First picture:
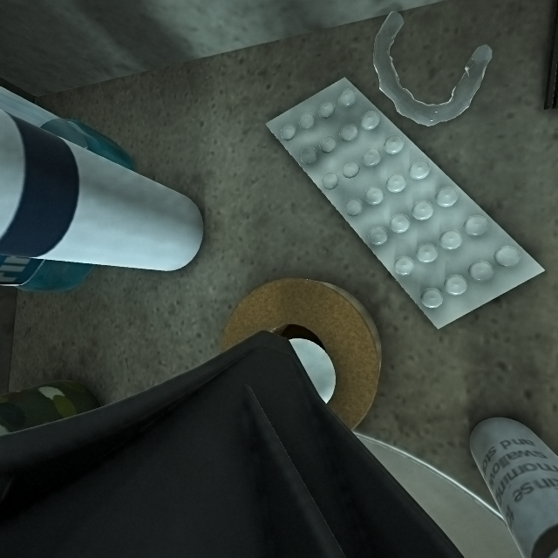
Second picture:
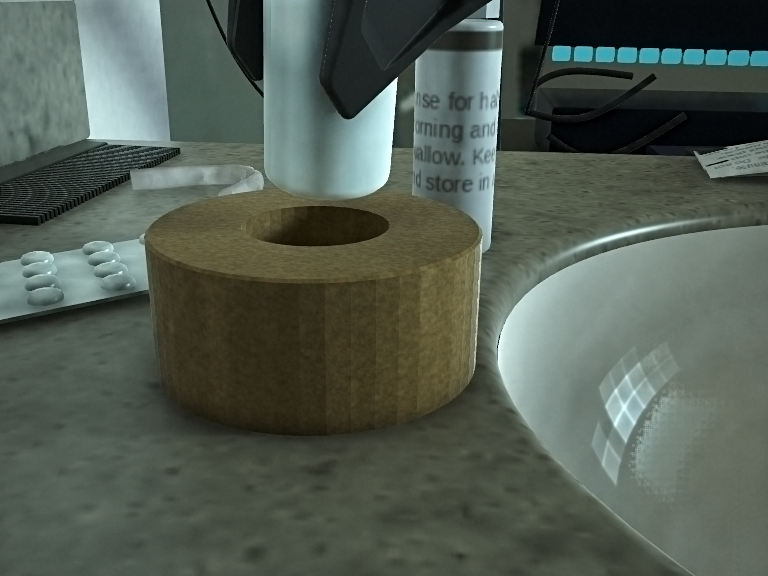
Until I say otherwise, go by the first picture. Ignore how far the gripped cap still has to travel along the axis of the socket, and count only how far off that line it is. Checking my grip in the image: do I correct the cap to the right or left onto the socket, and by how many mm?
Left, 8.7 mm
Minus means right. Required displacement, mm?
8.7 mm
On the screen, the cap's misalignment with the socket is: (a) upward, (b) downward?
(b) downward
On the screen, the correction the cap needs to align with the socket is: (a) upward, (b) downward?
(a) upward
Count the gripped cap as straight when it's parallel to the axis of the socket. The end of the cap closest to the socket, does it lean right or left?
It leans right.
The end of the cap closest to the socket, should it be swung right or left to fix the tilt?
It should be swung left.
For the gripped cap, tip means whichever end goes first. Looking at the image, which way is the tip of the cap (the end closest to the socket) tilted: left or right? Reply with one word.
right
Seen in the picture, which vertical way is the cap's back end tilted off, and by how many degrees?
Down, 4°
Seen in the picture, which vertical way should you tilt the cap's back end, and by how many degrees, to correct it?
Up, 4°
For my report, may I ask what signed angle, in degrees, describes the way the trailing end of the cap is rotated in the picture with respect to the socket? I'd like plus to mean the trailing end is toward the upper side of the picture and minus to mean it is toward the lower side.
-4°
